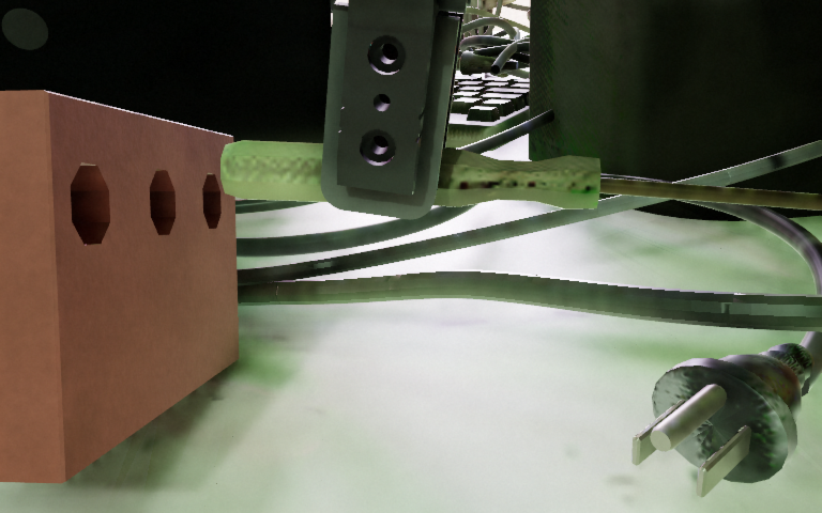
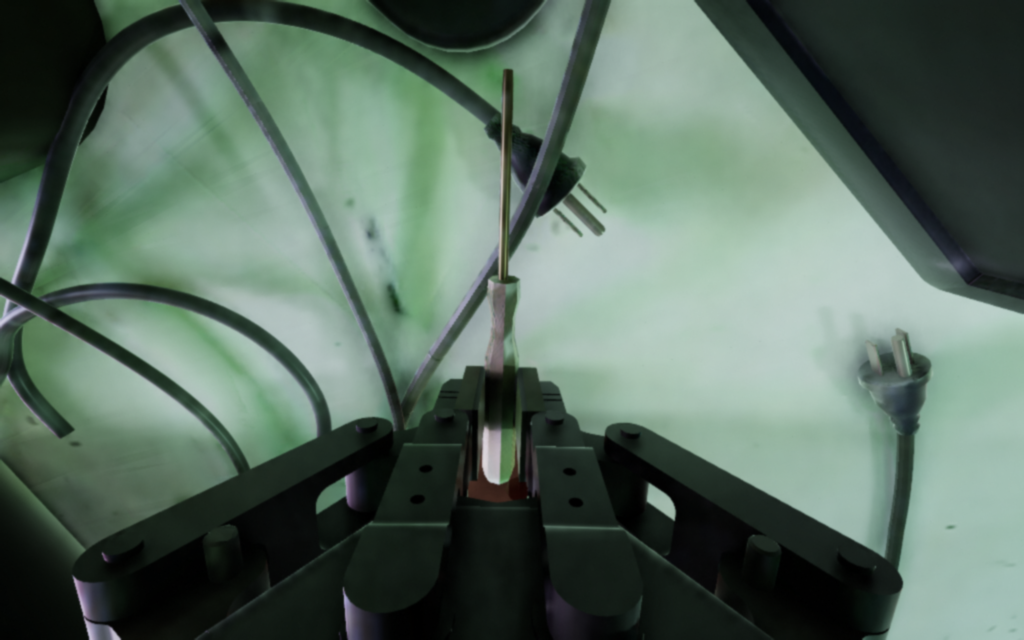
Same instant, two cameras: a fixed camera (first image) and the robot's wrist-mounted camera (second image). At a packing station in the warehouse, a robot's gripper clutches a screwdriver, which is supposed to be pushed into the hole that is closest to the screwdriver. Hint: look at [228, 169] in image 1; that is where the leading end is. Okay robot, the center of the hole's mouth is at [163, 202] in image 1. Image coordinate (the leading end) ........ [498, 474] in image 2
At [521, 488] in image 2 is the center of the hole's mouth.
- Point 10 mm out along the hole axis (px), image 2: [522, 468]
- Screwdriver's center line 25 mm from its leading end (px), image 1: [346, 173]
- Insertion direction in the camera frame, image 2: [0.00, 0.92, 0.39]
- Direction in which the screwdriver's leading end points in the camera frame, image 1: [-1.00, -0.04, 0.09]
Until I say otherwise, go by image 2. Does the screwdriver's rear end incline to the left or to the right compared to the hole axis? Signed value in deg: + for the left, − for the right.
-1
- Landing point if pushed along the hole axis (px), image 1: [176, 170]
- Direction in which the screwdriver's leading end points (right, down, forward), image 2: [-0.03, 0.93, 0.36]
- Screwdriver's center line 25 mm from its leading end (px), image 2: [499, 417]
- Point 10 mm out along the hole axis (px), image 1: [211, 202]
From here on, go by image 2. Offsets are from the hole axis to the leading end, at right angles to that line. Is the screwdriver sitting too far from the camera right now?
No
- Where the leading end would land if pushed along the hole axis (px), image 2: [498, 497]
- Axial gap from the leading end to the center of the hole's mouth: 11.1 mm
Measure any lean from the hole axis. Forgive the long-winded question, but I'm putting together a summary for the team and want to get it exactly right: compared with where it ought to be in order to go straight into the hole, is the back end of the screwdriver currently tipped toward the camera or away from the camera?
Away
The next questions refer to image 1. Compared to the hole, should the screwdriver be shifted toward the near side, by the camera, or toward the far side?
Toward the near side, 7.6 mm.
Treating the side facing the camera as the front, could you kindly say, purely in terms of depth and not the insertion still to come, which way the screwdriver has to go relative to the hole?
Toward the front
